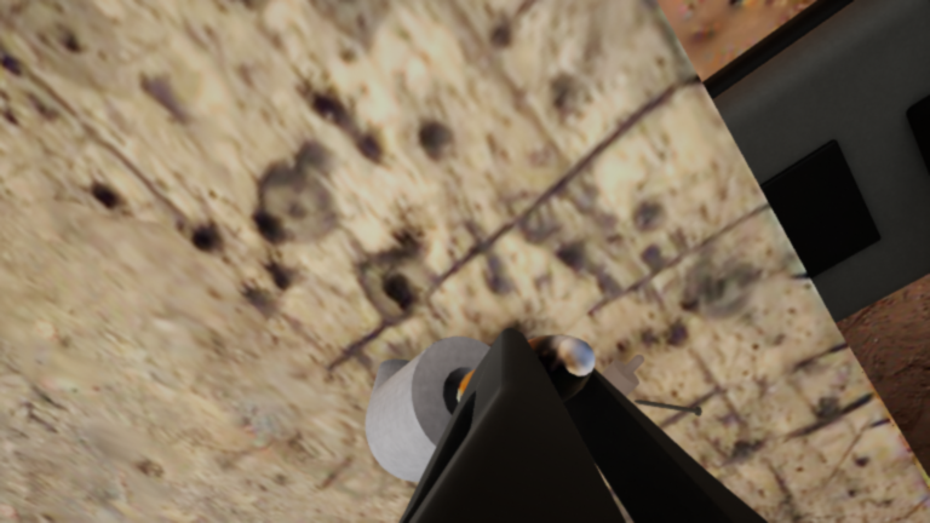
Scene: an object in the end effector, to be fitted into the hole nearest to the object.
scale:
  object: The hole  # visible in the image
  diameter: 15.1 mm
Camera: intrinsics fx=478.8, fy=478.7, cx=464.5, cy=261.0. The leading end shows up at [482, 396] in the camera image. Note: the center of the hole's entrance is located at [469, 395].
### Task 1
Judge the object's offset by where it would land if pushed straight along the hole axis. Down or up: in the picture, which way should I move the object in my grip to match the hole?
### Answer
up

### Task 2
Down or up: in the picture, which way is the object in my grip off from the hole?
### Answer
down

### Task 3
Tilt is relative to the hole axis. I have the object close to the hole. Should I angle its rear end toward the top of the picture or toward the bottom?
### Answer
Top

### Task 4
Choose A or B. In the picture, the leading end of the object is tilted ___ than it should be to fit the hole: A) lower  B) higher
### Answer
B

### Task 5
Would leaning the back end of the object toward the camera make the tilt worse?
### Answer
Yes

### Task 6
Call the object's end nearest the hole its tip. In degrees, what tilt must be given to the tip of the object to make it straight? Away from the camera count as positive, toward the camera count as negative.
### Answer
-13°

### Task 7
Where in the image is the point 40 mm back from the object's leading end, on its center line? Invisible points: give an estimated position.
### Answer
[558, 368]

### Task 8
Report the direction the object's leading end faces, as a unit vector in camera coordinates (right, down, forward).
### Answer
[-0.30, 0.37, 0.88]

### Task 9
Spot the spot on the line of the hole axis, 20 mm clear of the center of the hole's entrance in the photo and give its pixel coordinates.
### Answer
[511, 372]

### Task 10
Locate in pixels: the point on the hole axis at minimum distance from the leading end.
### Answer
[479, 389]

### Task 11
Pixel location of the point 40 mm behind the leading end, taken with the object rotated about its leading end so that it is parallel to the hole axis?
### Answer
[590, 340]

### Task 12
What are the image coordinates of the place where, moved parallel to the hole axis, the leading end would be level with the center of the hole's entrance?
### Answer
[471, 402]
